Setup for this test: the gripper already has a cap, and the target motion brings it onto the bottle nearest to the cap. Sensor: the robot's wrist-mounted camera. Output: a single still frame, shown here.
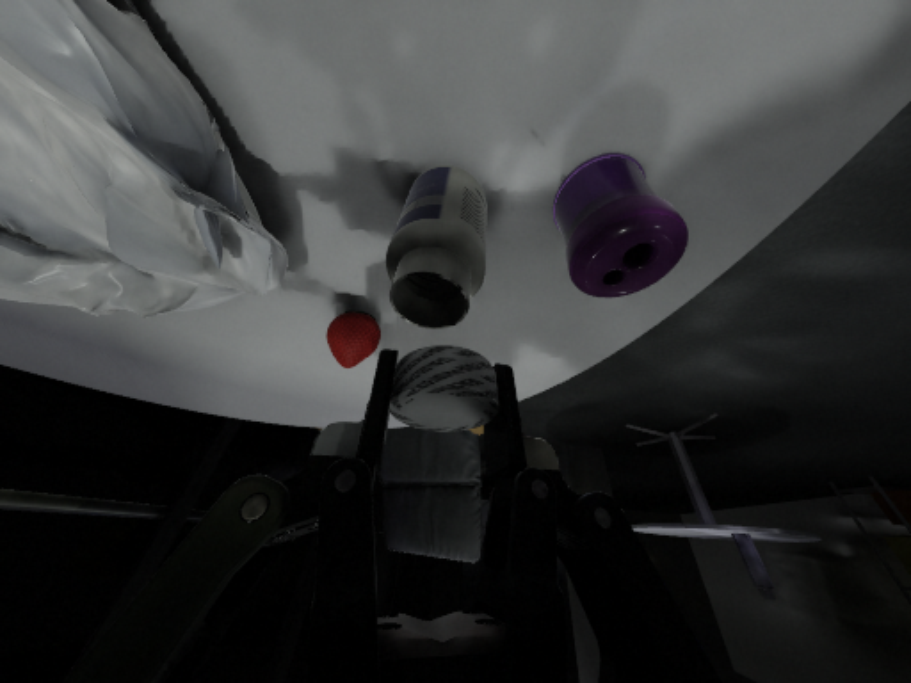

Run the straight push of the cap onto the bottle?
No. Swing the cap's rear end 4° left and 3° to the far side, pivoting on its leading end. Shift the cap 11 mm left and 11 mm to the near side. Then slide it straight on.
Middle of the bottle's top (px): x=429, y=303
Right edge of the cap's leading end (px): x=492, y=378
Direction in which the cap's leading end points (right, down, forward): [0.01, -0.78, 0.62]
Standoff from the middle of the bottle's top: 26 mm
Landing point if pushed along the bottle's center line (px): x=450, y=324
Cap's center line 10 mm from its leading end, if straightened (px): x=442, y=397
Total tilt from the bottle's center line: 5°
